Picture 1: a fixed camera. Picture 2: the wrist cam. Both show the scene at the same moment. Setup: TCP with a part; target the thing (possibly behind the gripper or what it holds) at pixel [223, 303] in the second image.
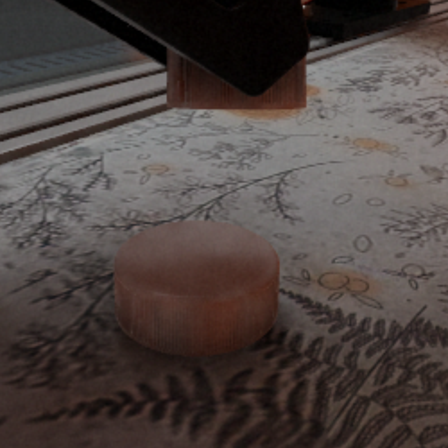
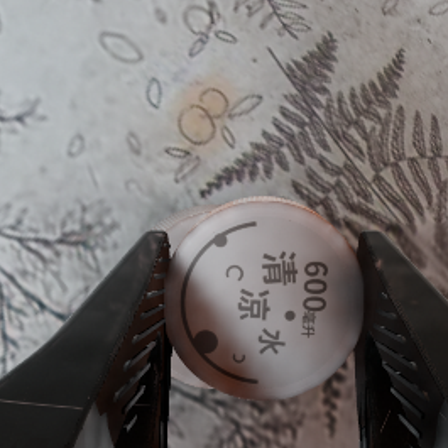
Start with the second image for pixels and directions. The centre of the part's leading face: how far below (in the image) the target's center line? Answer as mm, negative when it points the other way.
-9
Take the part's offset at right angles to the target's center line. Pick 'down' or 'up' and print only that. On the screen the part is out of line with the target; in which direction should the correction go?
down
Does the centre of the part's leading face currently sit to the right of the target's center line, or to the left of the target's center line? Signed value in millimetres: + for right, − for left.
-1
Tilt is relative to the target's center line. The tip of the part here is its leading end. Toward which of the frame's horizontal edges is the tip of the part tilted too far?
Toward the bottom edge
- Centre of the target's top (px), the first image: (197, 254)
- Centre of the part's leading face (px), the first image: (236, 107)
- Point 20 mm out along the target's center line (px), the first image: (197, 174)
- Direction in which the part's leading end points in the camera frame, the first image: [0.00, 0.96, 0.27]
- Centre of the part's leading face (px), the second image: (262, 288)
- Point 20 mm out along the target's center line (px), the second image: (247, 323)
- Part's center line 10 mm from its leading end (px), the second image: (263, 298)
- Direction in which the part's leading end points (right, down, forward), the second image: [0.01, 0.11, 0.99]
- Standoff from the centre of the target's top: 34 mm
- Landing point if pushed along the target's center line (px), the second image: (218, 261)
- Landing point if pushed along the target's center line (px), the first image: (232, 248)
